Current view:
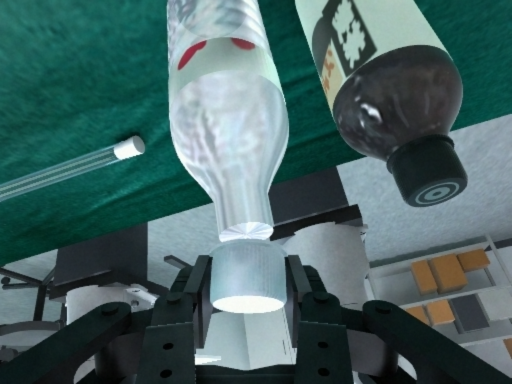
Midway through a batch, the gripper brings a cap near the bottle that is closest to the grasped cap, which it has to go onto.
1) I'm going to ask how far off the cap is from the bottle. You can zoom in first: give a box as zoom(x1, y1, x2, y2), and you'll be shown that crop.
zoom(190, 170, 330, 310)
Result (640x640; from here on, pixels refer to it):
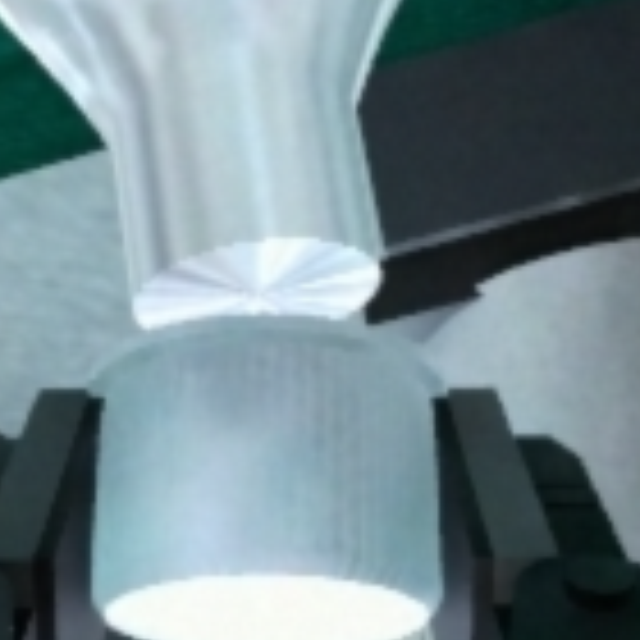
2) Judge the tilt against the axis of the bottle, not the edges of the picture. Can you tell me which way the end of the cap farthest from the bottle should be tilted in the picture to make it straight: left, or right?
Right
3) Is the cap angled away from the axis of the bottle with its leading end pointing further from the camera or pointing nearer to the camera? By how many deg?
2° further
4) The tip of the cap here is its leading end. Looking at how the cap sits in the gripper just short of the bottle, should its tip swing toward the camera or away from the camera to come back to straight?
Its tip should swing 2° toward the camera.
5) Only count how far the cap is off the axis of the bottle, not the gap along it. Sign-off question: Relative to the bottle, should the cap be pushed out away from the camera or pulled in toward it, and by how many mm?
Out away from the camera, 5.3 mm
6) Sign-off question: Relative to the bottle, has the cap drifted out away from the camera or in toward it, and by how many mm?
In toward the camera, 5.3 mm
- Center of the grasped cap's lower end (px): x=268, y=386
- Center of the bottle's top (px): x=258, y=296
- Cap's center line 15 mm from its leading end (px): x=267, y=540
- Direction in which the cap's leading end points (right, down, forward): [0.00, -0.85, 0.53]
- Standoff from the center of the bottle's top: 11.6 mm
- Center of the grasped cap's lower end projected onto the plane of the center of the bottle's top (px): x=252, y=277
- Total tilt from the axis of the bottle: 9°
